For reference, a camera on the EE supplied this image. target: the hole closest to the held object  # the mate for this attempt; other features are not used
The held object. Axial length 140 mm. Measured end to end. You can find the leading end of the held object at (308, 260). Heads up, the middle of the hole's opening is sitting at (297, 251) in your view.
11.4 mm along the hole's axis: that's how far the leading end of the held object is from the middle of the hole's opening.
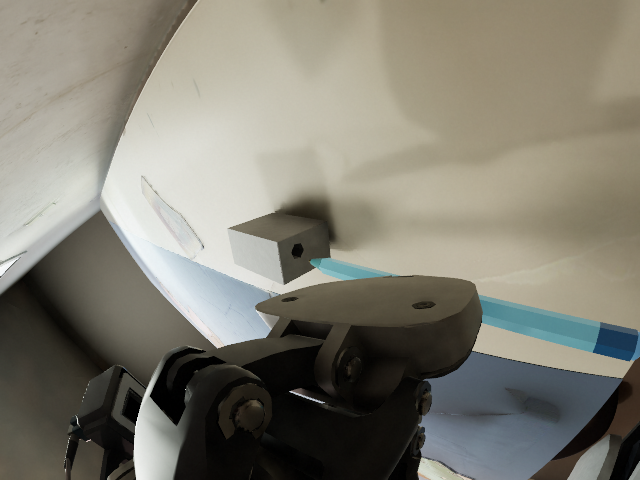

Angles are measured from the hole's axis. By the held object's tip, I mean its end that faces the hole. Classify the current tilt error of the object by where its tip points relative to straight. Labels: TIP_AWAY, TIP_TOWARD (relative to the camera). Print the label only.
TIP_AWAY

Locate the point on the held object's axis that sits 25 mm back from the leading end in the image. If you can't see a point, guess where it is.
(340, 269)

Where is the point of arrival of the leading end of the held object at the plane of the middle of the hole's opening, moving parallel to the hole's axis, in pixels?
(293, 255)

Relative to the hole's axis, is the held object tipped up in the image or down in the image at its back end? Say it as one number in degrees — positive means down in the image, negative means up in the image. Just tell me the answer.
0

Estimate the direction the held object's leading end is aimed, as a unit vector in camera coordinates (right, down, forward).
[-0.59, -0.11, 0.80]

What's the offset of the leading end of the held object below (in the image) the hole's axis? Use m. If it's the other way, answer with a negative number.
0.0031

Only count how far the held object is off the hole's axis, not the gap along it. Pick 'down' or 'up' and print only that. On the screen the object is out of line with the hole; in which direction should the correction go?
up

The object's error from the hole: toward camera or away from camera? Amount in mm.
Toward camera, 1.8 mm.

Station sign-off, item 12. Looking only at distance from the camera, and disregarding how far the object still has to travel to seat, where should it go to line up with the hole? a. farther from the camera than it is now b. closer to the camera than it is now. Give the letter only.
a
